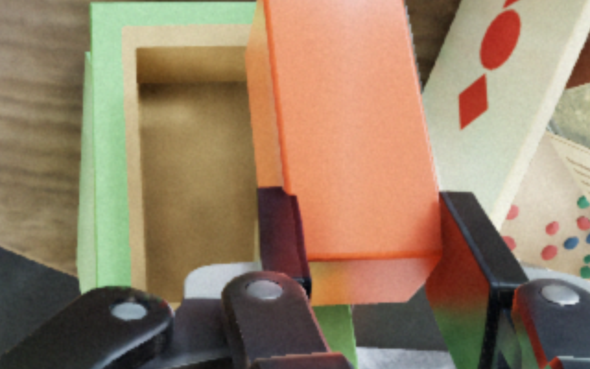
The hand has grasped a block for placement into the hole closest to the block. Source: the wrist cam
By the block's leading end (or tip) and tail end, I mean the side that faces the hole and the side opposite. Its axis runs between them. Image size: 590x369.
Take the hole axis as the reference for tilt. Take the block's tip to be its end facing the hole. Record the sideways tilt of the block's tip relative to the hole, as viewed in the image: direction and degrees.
Left, 2°
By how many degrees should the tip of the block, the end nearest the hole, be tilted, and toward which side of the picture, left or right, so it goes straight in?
2° to the right
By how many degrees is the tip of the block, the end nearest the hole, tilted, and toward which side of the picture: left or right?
2° to the left
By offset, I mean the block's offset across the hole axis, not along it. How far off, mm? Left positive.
-23.1 mm
